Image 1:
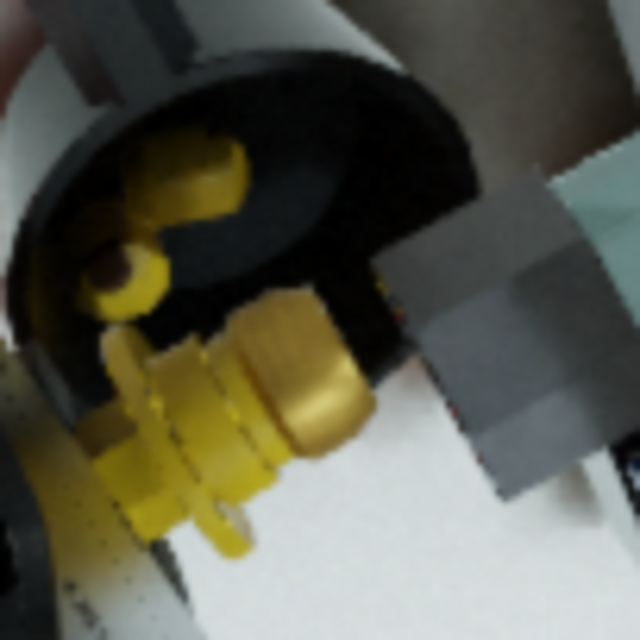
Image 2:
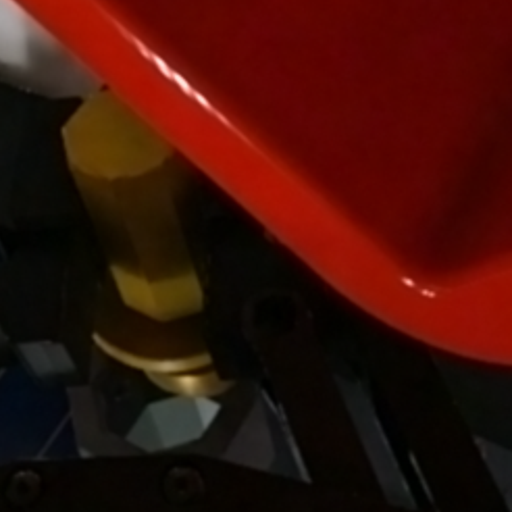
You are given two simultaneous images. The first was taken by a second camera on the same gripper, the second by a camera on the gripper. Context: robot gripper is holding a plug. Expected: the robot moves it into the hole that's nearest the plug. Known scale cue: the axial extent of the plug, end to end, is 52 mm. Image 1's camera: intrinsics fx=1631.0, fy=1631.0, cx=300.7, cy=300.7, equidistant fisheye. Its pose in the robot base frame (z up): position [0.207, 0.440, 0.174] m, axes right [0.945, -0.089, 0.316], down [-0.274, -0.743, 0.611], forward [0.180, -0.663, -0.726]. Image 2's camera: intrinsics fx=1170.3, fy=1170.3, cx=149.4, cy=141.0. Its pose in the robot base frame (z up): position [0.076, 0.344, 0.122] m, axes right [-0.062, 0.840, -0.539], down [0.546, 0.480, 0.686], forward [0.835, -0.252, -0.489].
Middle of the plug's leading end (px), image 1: (345, 346)
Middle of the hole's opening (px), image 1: (433, 380)
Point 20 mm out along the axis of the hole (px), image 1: (270, 471)
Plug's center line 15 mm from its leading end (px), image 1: (223, 416)
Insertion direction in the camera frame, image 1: [0.87, -0.49, -0.03]
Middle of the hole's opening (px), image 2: (160, 388)
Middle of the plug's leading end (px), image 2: (202, 354)
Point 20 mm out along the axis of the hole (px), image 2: (133, 316)
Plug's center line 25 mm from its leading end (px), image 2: (169, 259)
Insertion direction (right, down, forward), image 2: [0.20, 0.67, 0.72]
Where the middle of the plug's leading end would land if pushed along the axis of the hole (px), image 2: (209, 376)
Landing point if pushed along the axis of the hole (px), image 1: (398, 316)
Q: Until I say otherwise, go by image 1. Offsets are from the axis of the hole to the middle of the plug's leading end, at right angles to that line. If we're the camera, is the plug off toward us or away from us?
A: toward us
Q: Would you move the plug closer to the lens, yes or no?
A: No
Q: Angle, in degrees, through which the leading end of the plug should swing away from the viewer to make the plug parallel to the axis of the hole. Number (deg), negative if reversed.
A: -0.8
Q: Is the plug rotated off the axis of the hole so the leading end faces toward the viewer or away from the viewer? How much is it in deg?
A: 0.8° away
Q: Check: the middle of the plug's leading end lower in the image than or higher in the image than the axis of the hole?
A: Higher
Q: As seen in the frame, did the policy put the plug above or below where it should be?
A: Above
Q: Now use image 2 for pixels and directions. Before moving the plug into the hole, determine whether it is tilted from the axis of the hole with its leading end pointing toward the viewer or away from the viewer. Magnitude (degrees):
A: 0.7° away
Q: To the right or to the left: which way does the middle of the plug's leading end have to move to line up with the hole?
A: Left
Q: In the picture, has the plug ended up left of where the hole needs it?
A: No
